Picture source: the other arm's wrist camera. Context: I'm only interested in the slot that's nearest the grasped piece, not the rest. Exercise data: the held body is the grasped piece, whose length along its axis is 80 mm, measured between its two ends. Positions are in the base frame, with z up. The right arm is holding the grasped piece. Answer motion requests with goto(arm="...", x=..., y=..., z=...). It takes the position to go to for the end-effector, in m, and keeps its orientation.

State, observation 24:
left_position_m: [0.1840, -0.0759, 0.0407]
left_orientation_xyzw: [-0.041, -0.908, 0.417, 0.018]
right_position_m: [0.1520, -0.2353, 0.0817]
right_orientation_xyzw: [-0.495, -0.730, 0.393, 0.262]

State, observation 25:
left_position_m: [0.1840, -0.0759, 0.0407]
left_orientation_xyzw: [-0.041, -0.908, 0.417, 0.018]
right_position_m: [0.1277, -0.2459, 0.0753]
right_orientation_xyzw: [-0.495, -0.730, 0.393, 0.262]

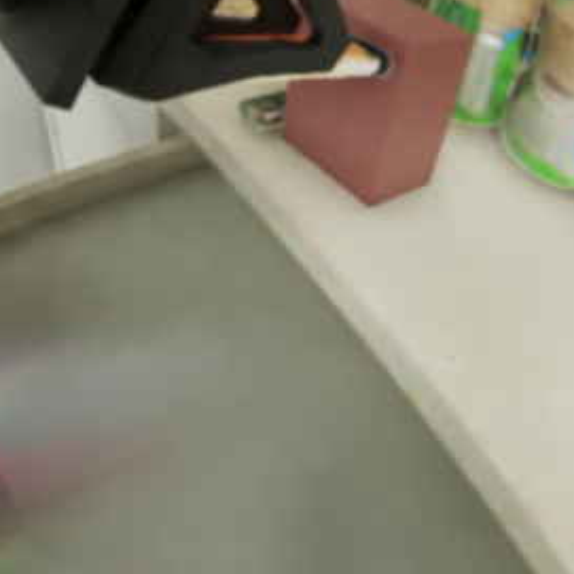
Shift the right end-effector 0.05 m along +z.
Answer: goto(arm="right", x=0.1277, y=-0.2459, z=0.1253)
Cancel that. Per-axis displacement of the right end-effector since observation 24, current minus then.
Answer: [-0.0243, -0.0106, -0.0064]
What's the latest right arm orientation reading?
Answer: [-0.495, -0.730, 0.393, 0.262]
